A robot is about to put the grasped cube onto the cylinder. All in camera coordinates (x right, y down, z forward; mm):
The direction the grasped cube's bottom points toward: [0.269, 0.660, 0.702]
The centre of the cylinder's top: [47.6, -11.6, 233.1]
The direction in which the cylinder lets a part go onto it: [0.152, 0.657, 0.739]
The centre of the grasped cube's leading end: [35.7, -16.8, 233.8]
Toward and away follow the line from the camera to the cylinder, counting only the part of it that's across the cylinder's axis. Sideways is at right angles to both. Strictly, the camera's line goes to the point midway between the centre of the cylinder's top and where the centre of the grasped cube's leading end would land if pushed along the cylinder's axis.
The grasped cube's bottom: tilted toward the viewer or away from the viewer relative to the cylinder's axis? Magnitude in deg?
Toward, 1 deg
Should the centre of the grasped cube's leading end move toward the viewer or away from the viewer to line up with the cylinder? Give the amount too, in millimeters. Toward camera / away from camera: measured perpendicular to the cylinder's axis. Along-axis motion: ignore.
Toward, 3.3 mm
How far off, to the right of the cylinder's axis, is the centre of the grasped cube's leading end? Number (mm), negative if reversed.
-11.7
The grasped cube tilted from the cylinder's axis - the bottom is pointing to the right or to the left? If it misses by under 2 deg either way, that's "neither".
Right
